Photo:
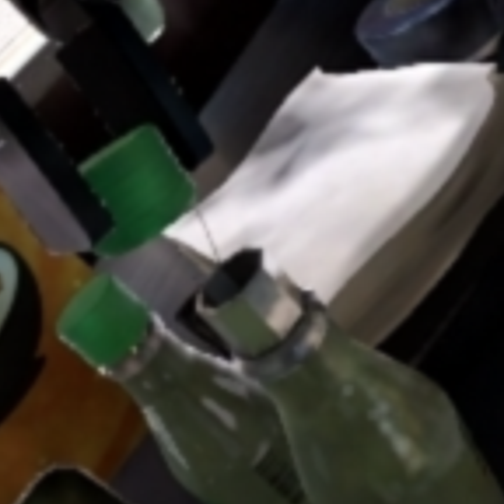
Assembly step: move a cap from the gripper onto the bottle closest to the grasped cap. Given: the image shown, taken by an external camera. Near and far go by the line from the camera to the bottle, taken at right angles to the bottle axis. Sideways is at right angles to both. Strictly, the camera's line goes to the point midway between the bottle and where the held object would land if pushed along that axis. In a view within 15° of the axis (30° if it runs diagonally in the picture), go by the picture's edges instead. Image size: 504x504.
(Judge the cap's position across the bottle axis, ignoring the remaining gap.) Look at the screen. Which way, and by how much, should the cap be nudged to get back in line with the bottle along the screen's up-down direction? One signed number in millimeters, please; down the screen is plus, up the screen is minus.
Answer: -4.2 mm
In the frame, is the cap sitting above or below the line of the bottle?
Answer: Below
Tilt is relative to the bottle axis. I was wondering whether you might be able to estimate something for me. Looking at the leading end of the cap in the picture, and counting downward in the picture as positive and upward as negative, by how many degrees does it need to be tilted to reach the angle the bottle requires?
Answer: -11.9°
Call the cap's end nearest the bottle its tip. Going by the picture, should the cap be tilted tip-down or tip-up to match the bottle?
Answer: tip-up
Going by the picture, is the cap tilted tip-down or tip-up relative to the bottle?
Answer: tip-down
